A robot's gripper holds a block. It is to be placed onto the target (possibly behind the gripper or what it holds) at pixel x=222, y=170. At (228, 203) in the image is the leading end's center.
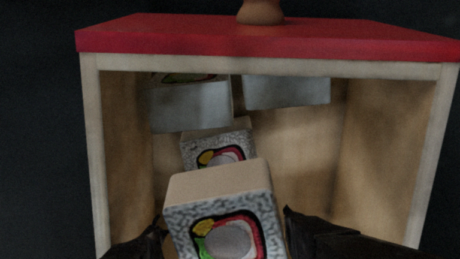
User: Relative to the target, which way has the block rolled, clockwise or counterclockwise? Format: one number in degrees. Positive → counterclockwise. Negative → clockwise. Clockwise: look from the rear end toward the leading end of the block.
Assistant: +1
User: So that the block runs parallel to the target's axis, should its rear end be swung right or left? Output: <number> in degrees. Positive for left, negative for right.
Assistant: 0
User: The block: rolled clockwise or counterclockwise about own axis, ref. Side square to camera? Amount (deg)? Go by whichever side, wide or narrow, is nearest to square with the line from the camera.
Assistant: Counterclockwise, 13°
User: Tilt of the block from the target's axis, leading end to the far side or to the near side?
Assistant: Near side
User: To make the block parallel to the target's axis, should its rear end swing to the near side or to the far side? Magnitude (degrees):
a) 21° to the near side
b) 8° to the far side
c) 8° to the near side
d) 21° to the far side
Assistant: c
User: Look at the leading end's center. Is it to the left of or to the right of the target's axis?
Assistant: Right
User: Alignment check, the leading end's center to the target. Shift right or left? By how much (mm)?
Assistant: Left, 2.6 mm
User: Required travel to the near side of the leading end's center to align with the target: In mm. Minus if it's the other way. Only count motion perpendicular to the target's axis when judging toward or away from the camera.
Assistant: -6.5
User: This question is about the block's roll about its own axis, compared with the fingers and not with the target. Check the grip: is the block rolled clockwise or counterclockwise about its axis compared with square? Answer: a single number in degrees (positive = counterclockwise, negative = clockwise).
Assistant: +10
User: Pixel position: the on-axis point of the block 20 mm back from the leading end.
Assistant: (228, 239)
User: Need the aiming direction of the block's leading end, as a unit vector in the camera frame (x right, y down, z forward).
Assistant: [0.00, -0.47, 0.88]
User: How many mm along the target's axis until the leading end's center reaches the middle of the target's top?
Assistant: 43.1 mm
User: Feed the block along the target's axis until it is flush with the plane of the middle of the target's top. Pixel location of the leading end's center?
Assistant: (227, 158)
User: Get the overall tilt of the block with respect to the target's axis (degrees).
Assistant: 8°
